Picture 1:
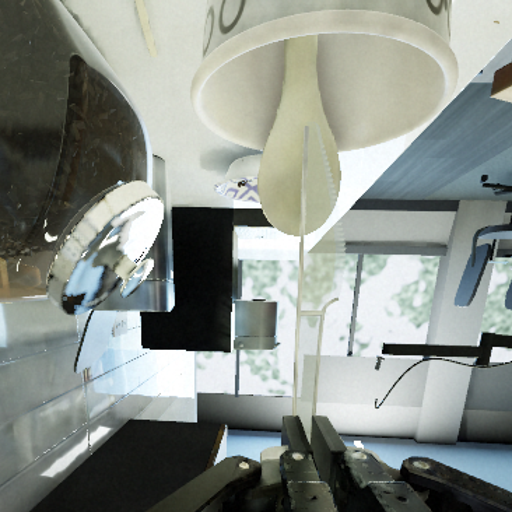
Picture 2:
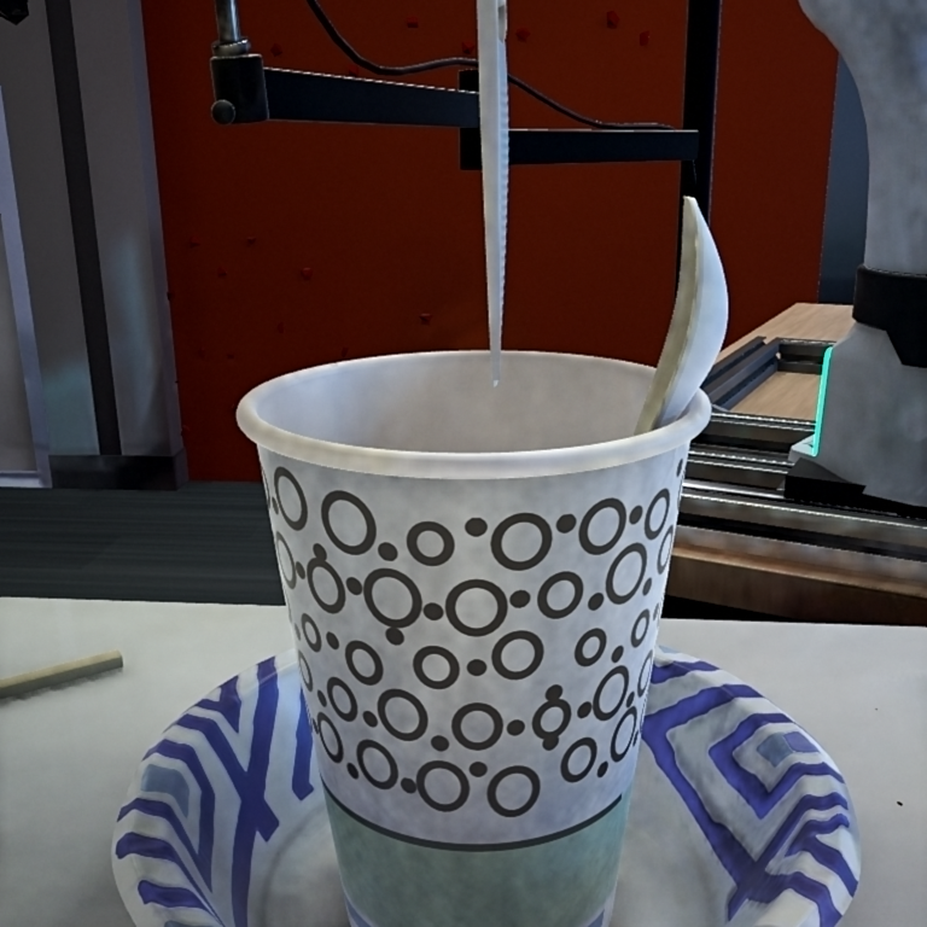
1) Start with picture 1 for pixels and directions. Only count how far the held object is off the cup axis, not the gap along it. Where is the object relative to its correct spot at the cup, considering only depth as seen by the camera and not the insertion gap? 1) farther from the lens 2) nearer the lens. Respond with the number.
1

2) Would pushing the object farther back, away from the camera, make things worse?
Yes
